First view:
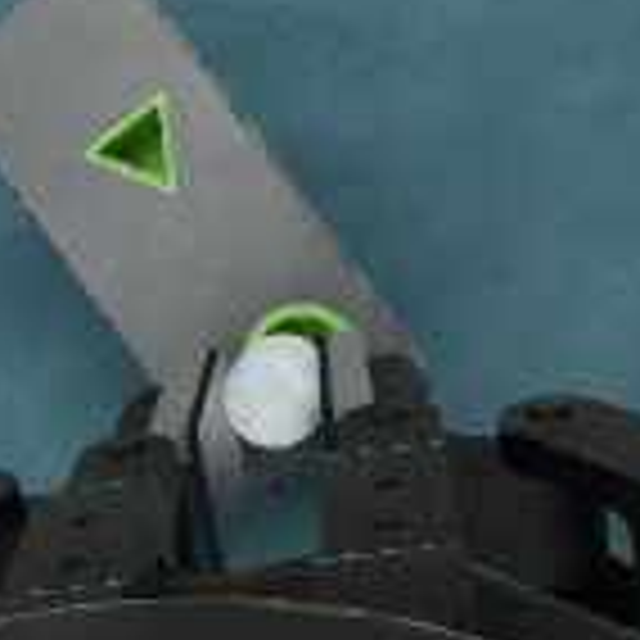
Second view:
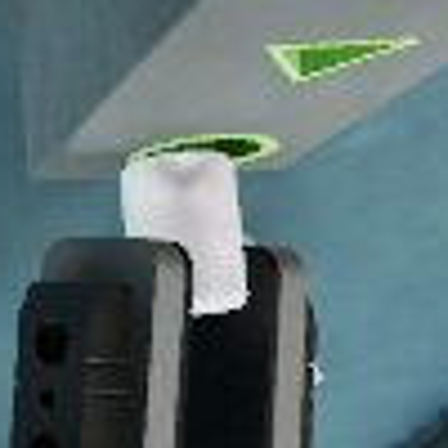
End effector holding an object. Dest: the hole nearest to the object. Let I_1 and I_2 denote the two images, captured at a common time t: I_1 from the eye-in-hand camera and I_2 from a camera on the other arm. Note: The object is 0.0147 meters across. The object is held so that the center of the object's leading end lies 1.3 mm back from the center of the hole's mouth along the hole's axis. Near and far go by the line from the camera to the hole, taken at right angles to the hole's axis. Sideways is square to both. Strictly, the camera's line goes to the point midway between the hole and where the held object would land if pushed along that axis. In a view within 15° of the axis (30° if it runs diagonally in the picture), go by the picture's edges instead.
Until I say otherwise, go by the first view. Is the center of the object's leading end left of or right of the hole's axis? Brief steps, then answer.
Leading end at [283, 379], hole at [302, 365]
Gap along the axis ≈ 1.3 mm
Pushed straight in, it lands at [283, 378]
Its miss has a component of 18.7 px left
Scale that way ≈ 6.23 px/mm
Offset = 18.7 / 6.23 = 3.0 mm
So: Left
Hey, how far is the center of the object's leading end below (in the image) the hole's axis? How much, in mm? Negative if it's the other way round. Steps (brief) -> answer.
Leading end at [283, 379], hole at [302, 365]
Gap along the axis ≈ 1.3 mm
Pushed straight in, it lands at [283, 378]
Its miss has a component of 13.5 px down in the image
Scale that way ≈ 6.22 px/mm
Offset = 13.5 / 6.22 = 2.2 mm
So: 2.2
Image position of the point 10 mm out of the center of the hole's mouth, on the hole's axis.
[299, 374]
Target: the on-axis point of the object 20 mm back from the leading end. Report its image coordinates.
[274, 397]
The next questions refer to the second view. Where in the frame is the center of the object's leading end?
[175, 163]
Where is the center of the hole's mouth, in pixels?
[201, 153]
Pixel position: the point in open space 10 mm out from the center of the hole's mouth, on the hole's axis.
[207, 221]
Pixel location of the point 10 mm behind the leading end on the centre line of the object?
[182, 231]
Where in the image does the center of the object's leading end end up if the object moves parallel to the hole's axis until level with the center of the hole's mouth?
[174, 154]
